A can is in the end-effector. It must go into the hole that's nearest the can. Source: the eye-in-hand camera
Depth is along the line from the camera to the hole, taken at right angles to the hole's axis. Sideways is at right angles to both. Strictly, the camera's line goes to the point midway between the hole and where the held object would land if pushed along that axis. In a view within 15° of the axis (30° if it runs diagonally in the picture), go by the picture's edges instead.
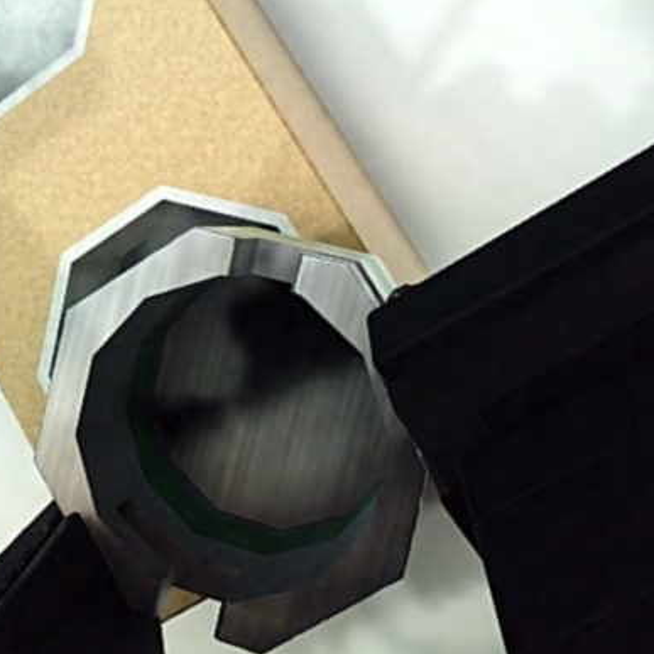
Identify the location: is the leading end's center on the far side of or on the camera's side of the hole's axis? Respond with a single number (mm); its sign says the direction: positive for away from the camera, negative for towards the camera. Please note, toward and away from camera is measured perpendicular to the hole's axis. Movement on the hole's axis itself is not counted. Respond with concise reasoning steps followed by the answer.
Leading end at (281, 392), hole at (188, 357)
Gap along the axis ≈ 7.0 mm
Pushed straight in, it lands at (295, 383)
Its miss has a component of 84.1 px towards the camera
Scale that way ≈ 6.54 px/mm
Offset = 84.1 / 6.54 = 12.9 mm
Answer: -12.9
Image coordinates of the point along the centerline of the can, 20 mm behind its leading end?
(247, 420)
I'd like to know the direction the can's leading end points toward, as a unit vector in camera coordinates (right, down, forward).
[0.25, 0.05, 0.97]
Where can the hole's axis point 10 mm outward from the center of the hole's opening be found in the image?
(161, 369)
